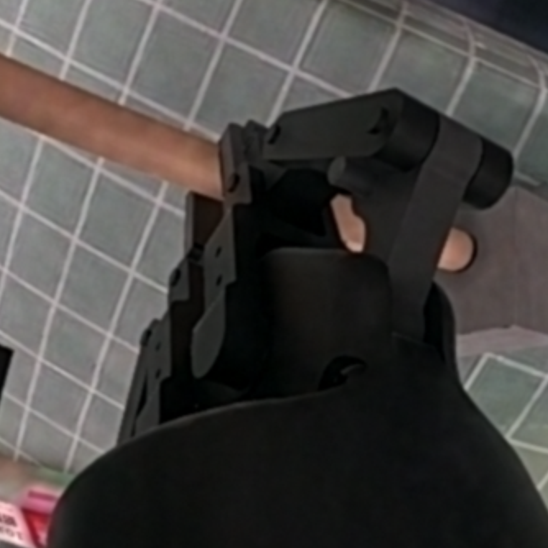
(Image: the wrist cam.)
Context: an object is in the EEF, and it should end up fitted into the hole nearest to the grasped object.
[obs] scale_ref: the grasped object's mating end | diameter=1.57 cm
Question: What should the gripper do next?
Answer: Swing the object's tail end 3° toward the top of the picture, pivoting on its leading end. Shift the object 1.8 mm away from the viewer. Then slide it straight in.
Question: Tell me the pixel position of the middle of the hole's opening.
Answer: (461, 252)
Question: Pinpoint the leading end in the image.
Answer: (461, 252)
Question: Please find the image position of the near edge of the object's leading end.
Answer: (473, 257)
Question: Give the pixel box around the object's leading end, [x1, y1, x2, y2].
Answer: [447, 234, 475, 269]
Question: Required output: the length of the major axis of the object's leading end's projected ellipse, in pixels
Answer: 37
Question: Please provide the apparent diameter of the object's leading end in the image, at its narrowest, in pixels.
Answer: 27
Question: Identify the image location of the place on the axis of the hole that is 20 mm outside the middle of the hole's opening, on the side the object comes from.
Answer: (426, 238)
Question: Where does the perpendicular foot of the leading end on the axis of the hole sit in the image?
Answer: (458, 250)
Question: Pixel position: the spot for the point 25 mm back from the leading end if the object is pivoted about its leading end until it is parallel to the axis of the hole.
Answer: (416, 234)
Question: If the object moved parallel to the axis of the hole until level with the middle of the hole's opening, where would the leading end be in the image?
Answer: (464, 253)
